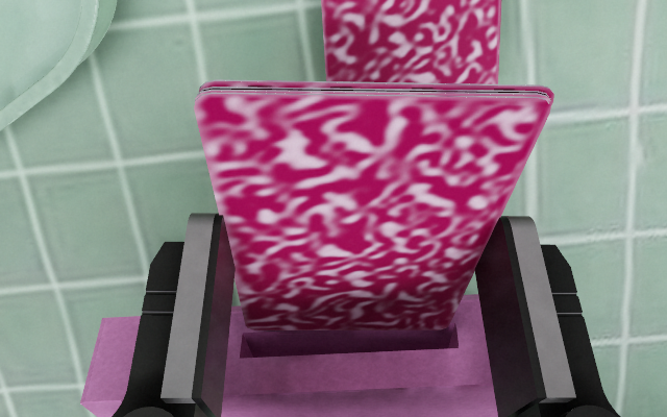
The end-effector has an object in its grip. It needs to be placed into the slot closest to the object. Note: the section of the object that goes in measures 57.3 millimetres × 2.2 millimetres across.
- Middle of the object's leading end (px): (347, 327)
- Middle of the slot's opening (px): (348, 340)
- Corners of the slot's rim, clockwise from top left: (241, 332), (455, 322), (460, 348), (239, 358)
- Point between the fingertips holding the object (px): (359, 245)
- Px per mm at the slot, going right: 3.5
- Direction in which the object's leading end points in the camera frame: [-0.03, 0.60, 0.80]
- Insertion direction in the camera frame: [0.06, 0.61, 0.79]
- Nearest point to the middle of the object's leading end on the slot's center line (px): (347, 334)
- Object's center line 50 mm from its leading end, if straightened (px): (338, 224)
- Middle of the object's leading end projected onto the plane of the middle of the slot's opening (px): (348, 333)
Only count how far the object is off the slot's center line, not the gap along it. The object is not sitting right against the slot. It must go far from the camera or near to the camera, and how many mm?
Near to the camera, by 2.2 mm.
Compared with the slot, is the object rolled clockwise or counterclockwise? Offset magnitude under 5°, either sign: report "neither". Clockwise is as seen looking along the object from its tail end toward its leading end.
neither
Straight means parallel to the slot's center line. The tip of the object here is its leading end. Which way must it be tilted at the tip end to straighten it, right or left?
right
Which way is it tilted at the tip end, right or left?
left
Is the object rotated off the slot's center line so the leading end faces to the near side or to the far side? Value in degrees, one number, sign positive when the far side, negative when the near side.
1
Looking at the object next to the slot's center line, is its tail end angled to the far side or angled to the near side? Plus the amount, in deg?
Near side, 1°
